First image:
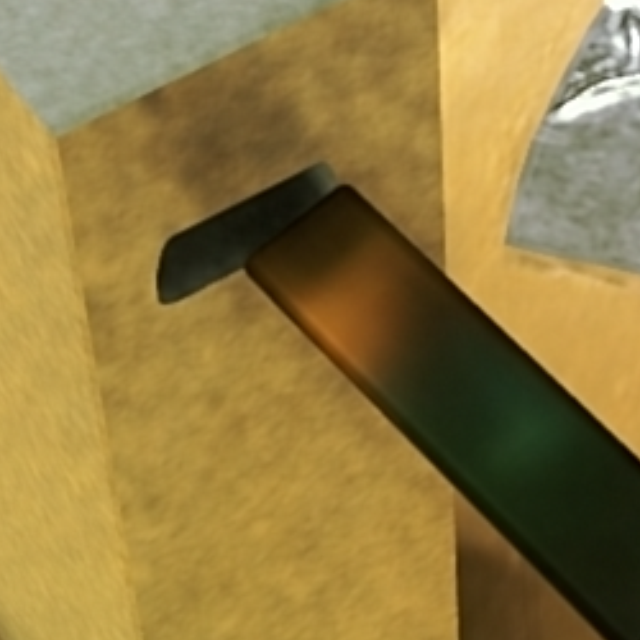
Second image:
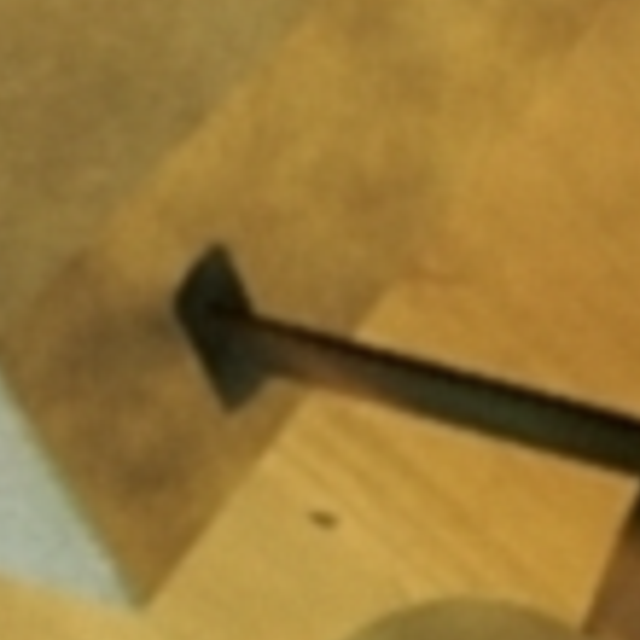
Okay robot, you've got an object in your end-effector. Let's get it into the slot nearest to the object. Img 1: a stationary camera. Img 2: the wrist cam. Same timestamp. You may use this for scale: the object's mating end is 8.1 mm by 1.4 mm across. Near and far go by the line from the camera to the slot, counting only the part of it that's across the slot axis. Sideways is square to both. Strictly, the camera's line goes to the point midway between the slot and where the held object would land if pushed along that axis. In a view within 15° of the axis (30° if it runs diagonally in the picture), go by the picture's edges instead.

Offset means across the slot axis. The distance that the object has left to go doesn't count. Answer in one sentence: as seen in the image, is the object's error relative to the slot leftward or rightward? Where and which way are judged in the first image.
Its error is rightward.
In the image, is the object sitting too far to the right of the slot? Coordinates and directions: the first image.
Yes
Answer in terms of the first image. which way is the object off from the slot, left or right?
right
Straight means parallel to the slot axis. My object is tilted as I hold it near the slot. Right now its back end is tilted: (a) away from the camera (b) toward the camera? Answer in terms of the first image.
b
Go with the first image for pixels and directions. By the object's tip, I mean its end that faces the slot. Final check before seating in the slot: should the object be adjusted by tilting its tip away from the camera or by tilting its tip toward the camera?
It should be adjusted by tilting its tip 3.2° toward the camera.
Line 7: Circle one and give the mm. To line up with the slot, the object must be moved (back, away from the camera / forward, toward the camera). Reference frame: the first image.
Back, away from the camera, 0.8 mm
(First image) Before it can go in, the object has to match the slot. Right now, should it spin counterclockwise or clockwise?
clockwise
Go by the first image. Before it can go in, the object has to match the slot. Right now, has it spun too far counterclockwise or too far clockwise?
counterclockwise
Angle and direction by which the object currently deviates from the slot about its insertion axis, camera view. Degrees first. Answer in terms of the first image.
15.0° counterclockwise
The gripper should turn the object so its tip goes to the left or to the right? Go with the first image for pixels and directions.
So the tip goes to the right.
